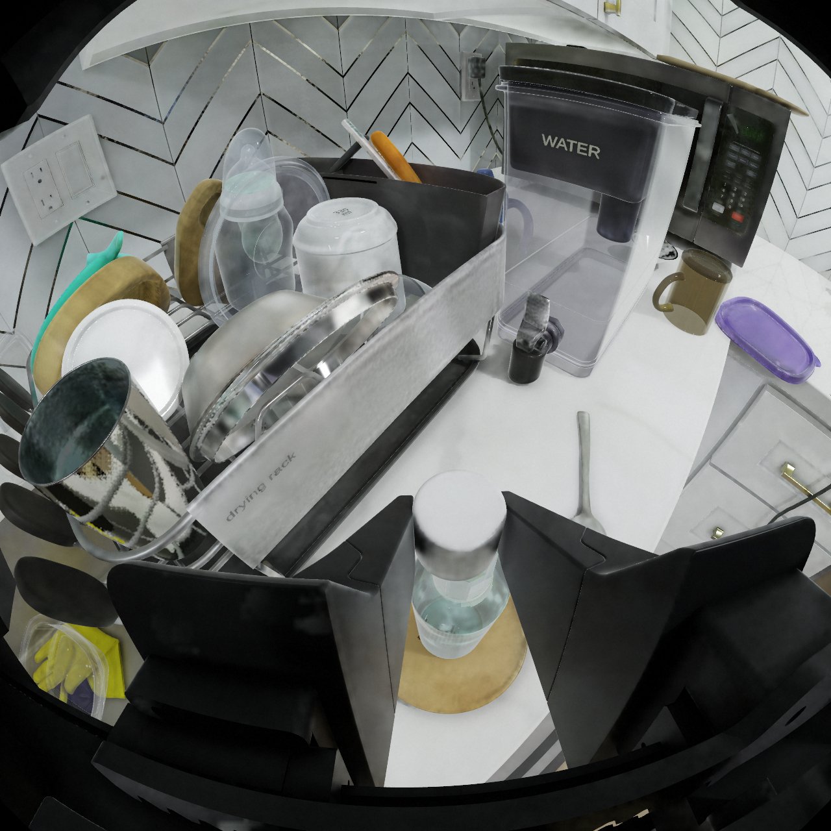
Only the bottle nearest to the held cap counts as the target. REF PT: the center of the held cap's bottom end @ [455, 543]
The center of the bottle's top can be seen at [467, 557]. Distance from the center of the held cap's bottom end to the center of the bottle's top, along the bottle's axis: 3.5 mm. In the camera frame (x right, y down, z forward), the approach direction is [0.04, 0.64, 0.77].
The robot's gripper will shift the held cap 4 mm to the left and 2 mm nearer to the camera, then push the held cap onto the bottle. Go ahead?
Not yet. That move goes the wrong way. Swing the held cap's top 3 deg nearer to the camera, pivoting on its lower end. Shift the held cap 4 mm to the right and 2 mm nearer to the camera. Then push it straight on.
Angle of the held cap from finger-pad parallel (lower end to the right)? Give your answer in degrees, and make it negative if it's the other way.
+1
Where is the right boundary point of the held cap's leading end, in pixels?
[496, 549]
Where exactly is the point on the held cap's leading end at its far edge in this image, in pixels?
[462, 508]
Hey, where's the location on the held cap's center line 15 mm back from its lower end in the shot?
[458, 518]
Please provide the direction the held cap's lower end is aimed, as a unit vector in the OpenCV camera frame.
[0.04, 0.69, 0.73]
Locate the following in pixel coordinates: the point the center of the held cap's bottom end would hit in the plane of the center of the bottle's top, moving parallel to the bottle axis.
[455, 547]
